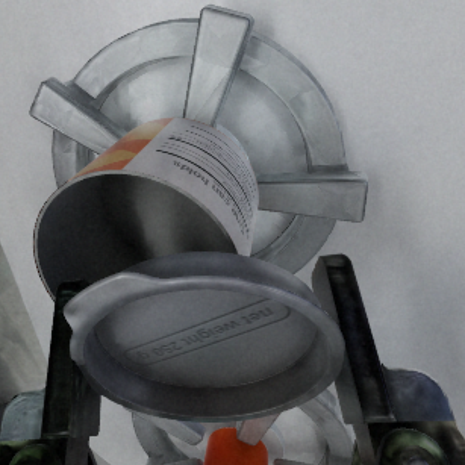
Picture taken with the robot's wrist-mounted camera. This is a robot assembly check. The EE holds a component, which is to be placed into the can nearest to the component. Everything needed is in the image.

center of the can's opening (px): (132, 272)
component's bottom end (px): (203, 330)
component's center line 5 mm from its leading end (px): (204, 348)
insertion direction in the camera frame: [0.27, -0.40, 0.88]
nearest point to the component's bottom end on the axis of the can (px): (119, 294)
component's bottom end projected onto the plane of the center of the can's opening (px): (210, 305)

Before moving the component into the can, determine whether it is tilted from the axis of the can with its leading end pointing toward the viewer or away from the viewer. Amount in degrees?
toward, 9.8°

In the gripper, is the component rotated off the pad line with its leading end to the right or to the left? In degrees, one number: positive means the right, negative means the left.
+0.9

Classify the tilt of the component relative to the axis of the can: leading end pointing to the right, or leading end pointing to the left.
left

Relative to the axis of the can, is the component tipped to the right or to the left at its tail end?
right
